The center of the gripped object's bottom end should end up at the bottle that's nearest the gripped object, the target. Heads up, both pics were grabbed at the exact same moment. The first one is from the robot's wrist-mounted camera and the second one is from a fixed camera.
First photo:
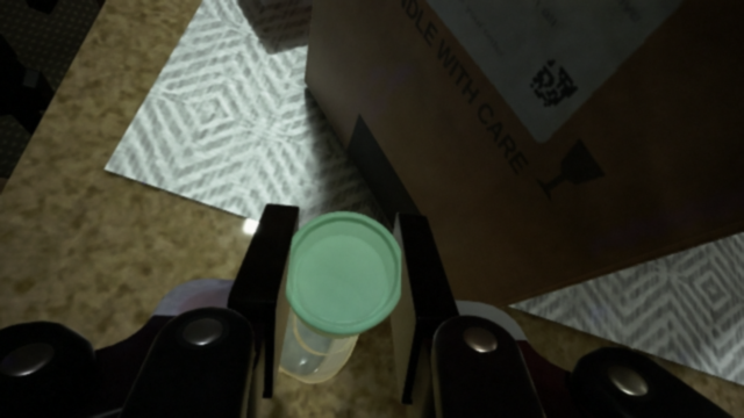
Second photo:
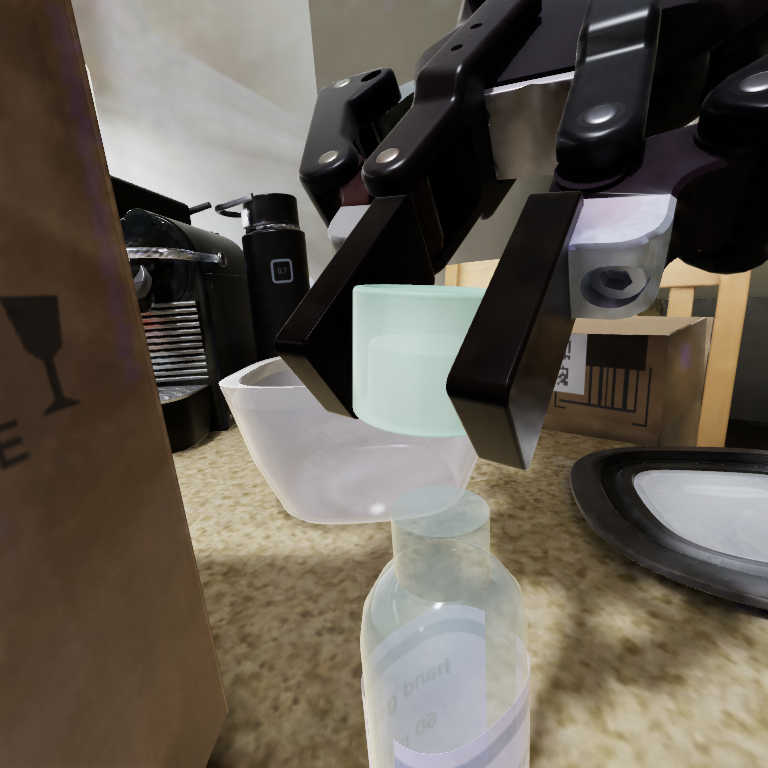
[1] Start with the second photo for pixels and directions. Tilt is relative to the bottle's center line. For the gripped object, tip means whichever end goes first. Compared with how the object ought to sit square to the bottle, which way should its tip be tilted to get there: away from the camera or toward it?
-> Toward it
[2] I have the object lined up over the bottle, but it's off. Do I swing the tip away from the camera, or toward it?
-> Toward the camera.
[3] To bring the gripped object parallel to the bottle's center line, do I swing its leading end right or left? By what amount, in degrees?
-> Right, 6°
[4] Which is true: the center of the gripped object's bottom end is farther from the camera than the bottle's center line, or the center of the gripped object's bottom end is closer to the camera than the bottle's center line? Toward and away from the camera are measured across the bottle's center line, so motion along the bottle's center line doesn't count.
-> Closer
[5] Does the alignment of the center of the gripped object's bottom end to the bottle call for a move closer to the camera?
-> No
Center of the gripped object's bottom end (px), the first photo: [339, 286]
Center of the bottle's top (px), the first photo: [329, 319]
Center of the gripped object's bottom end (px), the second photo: [424, 411]
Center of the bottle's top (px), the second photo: [439, 508]
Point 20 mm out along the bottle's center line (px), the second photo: [434, 409]
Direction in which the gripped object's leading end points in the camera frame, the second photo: [-0.03, 0.96, 0.27]
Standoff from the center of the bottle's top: 0.0213 m
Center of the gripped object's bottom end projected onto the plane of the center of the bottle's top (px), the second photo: [430, 523]
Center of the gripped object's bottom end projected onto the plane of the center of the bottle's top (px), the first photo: [327, 299]
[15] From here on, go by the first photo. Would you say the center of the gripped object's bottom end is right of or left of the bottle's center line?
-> Left
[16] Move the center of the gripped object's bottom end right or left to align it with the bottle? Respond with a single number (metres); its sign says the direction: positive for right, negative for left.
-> +0.0008
